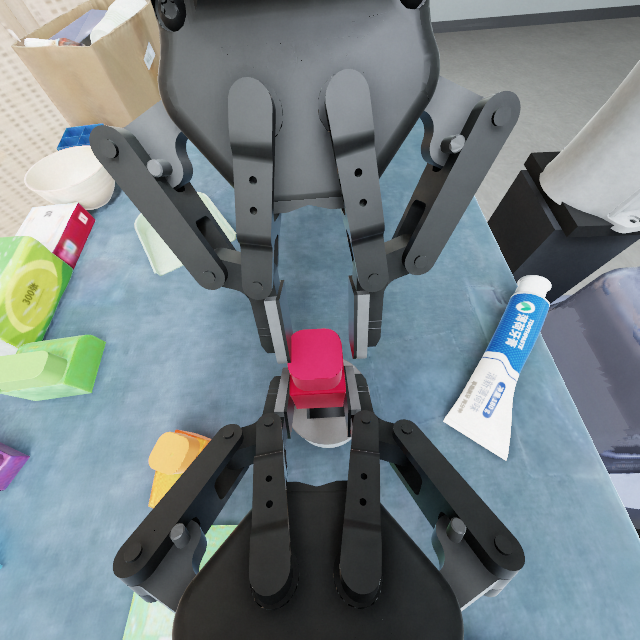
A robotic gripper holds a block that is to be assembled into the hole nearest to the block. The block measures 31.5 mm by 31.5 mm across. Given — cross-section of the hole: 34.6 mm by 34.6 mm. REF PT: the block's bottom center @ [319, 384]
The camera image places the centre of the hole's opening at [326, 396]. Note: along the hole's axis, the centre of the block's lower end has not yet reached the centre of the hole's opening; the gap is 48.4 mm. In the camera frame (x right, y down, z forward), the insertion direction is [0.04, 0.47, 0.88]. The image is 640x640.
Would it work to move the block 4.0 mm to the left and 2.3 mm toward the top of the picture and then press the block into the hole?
Not yet. That move goes the wrong way. Move the block 4.0 mm to the right and 2.3 mm toward the top of the picture. Then slide it straight in.
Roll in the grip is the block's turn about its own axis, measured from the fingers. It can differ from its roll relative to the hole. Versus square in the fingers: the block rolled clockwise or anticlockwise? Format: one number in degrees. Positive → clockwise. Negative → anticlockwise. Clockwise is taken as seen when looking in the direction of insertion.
-1.5
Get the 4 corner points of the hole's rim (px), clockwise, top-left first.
[305, 378], [344, 375], [348, 416], [306, 418]
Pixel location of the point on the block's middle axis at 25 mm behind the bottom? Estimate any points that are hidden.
[317, 373]
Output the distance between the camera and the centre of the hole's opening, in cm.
23.9 cm
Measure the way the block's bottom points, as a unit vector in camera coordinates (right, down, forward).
[0.04, 0.50, 0.87]
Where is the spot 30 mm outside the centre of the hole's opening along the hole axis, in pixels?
[325, 388]
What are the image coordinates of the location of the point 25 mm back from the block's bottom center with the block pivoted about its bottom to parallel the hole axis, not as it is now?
[317, 374]
